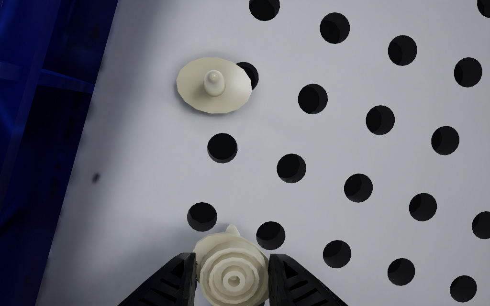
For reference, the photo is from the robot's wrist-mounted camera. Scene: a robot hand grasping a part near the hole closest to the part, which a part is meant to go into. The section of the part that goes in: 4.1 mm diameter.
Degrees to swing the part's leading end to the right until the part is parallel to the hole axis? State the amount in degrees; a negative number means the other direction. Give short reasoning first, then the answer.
Leading end at [231, 223]
30 mm back along its center line: [233, 264]
If it were straight, that would be at [235, 254]
The difference has a component of 2.1 px to the left
At about 3.81 px/mm, that's 2.1 / 3.81 = 0.6 mm
Its back end leans asin(0.6 / 30) = 1° that way, so its leading end points to the right
Answer: -1
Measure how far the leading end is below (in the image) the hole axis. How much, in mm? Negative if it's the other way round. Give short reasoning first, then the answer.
Leading end at [231, 223], hole at [202, 217]
Gap along the axis ≈ 2.4 mm
Pushed straight in, it lands at [231, 222]
Its miss has a component of 5.6 px toward the bottom of the picture
Scale that way ≈ 2.88 px/mm
Offset = 5.6 / 2.88 = 1.9 mm
Answer: 1.9
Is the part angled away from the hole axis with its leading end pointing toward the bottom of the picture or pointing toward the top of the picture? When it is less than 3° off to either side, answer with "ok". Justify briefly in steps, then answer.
Leading end at [231, 223]
30 mm back along its center line: [233, 264]
If it were straight, that would be at [235, 254]
The difference has a component of 10.3 px toward the bottom of the picture
At about 3.7 px/mm, that's 10.3 / 3.7 = 2.8 mm
Its back end leans asin(2.8 / 30) = 5° that way, so its leading end points toward the top of the picture
Answer: Up
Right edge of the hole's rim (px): [217, 216]
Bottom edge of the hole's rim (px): [202, 231]
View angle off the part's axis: 21°
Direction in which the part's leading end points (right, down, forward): [-0.05, -0.19, 0.98]
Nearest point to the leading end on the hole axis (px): [201, 218]
